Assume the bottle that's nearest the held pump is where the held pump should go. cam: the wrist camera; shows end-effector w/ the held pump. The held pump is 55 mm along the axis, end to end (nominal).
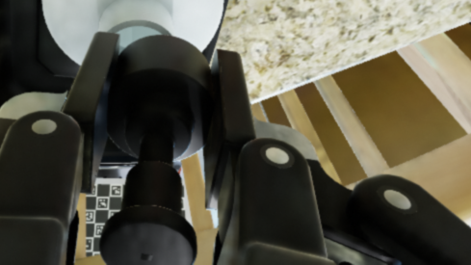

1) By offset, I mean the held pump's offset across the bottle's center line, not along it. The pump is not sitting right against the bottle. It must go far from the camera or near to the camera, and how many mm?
Near to the camera, by 2.4 mm.
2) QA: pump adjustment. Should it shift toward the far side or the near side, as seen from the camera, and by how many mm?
Near side, 2.4 mm
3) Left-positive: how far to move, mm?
6.4 mm
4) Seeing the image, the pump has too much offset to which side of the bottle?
The right
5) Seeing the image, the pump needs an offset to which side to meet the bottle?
The left
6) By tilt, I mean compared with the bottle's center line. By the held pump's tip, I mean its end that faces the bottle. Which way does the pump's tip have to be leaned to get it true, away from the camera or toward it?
Toward
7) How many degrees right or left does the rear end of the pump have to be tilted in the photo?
7° right.
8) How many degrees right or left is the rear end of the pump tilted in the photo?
7° left.
